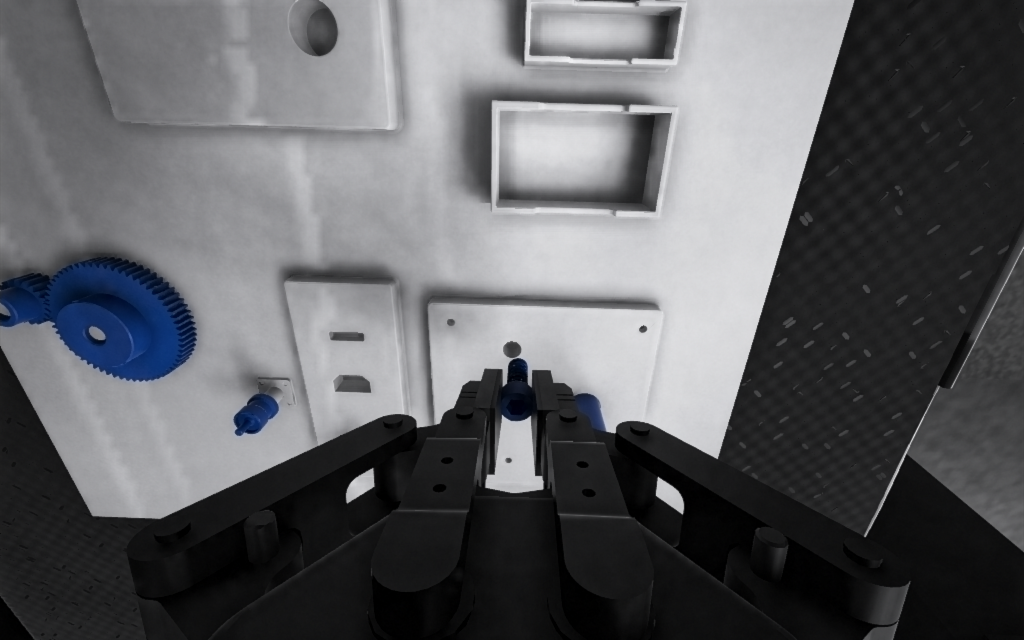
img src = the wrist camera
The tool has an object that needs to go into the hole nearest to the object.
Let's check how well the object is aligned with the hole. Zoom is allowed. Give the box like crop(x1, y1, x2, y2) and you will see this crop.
crop(470, 300, 590, 420)
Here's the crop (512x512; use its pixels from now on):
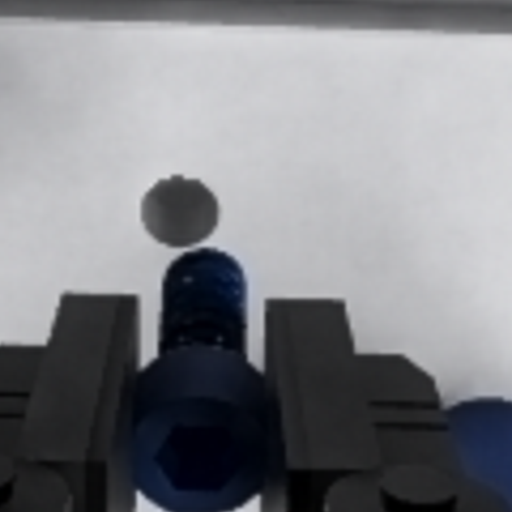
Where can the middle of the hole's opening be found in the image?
(179, 212)
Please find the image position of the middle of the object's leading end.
(204, 282)
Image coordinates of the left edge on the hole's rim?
(139, 211)
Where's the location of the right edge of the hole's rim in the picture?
(218, 214)
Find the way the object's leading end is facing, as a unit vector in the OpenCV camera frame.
[0.03, -0.43, 0.90]
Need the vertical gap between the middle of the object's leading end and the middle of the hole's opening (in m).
0.0257
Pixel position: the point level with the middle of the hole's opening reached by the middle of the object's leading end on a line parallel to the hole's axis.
(206, 164)
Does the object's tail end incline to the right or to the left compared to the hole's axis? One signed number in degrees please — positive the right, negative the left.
0
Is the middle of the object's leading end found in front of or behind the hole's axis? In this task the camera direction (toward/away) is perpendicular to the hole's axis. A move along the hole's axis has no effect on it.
In front
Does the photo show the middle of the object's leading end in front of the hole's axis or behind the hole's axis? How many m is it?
0.0062 m in front
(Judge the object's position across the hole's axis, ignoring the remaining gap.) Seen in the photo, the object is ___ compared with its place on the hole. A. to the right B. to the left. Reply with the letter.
A
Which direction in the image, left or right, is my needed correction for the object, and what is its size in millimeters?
Left, 2.9 mm
